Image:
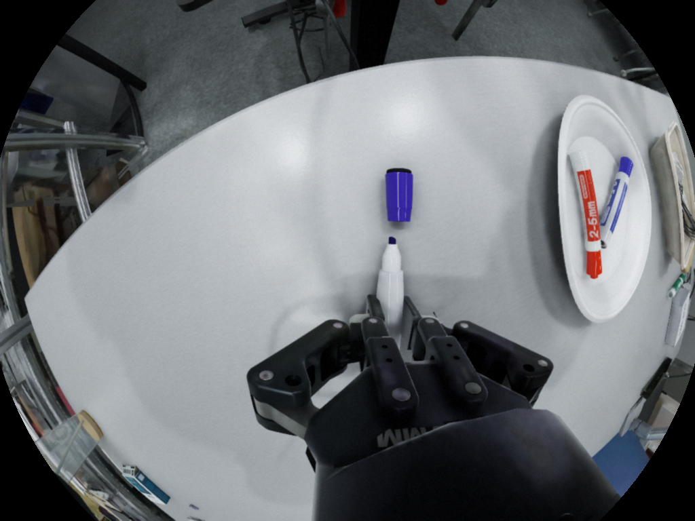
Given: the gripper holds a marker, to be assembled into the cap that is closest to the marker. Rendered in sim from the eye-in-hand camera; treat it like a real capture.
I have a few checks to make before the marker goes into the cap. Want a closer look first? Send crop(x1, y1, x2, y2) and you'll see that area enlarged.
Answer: crop(330, 200, 430, 300)
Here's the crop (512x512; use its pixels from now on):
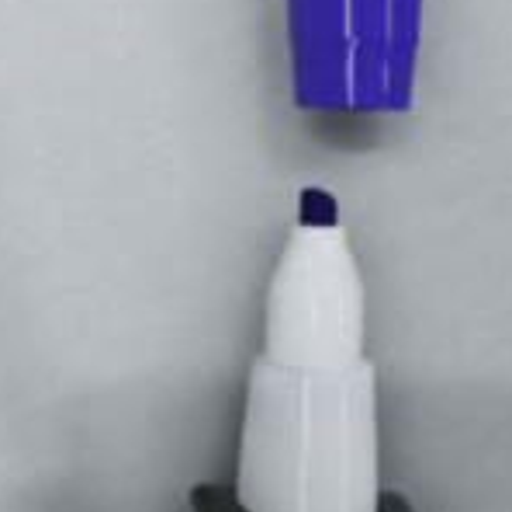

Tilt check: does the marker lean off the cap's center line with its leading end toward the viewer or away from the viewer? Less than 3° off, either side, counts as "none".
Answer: none

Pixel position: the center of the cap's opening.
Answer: (351, 109)

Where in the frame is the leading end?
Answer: (315, 187)

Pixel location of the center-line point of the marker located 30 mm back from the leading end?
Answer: (306, 427)

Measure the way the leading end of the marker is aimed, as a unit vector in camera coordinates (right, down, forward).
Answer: [0.02, -0.99, -0.14]

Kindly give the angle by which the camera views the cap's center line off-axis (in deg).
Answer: 89°

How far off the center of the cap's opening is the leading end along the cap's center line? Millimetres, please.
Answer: 9.7 mm

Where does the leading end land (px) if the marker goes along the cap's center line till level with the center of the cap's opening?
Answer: (317, 108)
